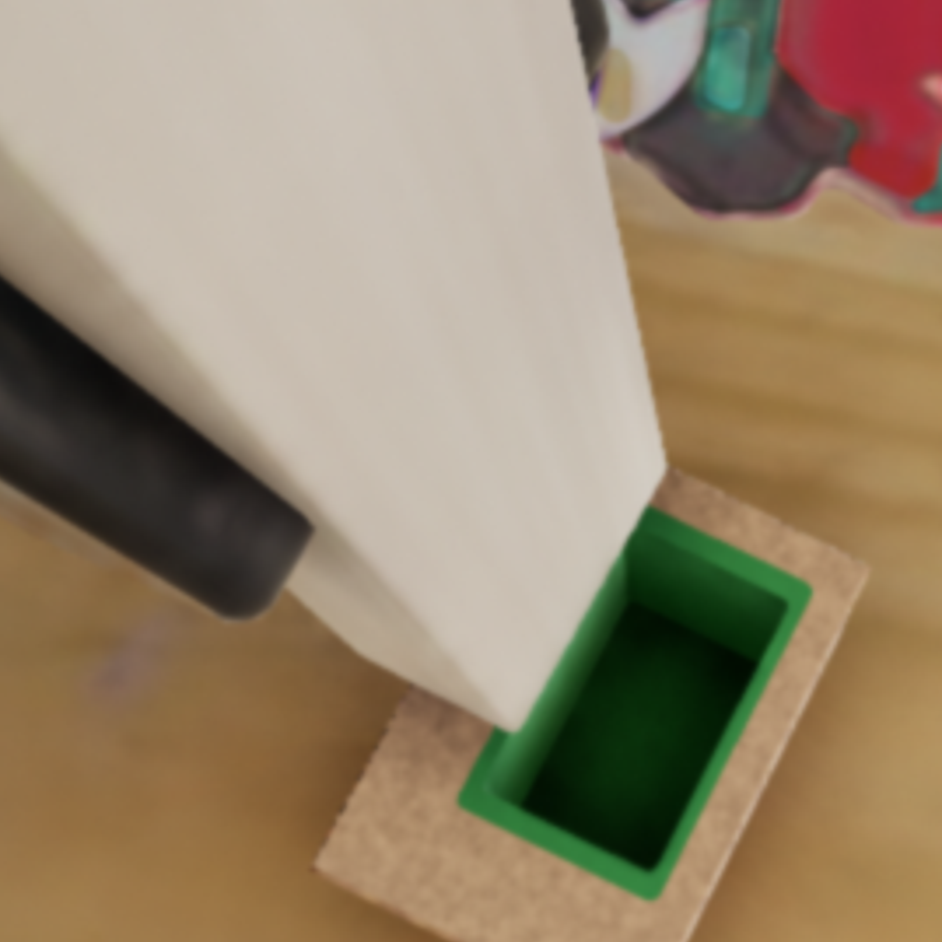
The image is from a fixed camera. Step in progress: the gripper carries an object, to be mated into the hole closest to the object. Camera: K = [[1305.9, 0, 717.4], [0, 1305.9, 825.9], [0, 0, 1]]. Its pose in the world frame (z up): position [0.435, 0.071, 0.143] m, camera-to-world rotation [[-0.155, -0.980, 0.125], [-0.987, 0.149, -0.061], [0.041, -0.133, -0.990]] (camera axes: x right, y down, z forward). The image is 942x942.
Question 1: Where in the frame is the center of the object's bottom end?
(514, 560)
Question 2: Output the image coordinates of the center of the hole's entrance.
(637, 693)
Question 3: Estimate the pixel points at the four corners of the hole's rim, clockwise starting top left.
(623, 519), (791, 602), (652, 875), (479, 788)
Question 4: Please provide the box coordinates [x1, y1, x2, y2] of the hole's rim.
[479, 519, 791, 875]
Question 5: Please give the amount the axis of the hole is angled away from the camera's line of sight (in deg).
13°
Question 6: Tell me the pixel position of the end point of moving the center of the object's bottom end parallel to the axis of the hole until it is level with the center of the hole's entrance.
(524, 590)
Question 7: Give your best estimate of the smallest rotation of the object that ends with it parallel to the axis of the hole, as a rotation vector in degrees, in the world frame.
[5, -3, 0]
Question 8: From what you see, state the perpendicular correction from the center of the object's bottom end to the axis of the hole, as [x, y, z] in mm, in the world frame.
[-10.2, -8.1, 0.0]
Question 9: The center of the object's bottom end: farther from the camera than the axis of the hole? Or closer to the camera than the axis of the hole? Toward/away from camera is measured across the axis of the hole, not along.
farther
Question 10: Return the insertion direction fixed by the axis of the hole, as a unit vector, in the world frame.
[0.00, 0.00, -1.00]
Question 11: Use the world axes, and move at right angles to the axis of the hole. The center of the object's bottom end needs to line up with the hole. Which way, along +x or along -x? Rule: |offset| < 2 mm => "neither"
-x
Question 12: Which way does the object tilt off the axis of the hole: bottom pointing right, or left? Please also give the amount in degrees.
right, 5°
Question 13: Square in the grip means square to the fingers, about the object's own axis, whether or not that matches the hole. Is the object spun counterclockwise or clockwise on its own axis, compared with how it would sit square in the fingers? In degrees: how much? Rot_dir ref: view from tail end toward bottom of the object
clockwise, 1°
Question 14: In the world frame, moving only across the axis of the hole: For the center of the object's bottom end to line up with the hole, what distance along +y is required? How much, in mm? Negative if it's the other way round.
-8.1
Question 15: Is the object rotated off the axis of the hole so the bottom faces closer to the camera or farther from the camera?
closer
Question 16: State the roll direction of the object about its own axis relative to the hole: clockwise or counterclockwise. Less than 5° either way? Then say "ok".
ok
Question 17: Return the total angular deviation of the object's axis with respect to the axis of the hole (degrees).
6°
